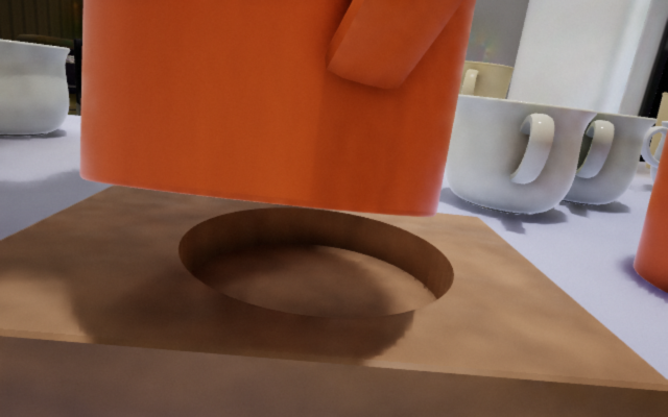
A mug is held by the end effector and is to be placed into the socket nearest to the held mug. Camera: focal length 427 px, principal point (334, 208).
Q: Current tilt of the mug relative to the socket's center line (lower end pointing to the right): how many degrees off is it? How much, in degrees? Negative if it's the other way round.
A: -1
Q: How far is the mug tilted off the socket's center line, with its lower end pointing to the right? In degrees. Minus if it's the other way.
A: -1
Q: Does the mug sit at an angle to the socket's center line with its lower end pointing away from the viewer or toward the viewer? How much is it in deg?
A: Toward, 14 degrees
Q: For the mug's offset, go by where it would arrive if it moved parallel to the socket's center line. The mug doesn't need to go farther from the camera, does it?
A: Yes, it does.
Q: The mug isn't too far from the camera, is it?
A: No, it isn't.
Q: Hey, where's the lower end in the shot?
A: (269, 197)
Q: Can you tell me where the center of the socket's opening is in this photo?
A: (319, 247)
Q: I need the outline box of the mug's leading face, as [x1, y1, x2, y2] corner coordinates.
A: [79, 178, 436, 217]
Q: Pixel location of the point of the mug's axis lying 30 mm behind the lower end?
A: (284, 52)
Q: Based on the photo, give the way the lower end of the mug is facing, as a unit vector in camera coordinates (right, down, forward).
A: [-0.11, 0.99, 0.03]
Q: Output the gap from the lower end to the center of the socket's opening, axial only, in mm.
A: 18 mm
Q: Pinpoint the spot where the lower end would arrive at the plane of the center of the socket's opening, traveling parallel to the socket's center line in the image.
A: (263, 276)
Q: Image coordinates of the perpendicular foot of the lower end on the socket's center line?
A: (326, 181)
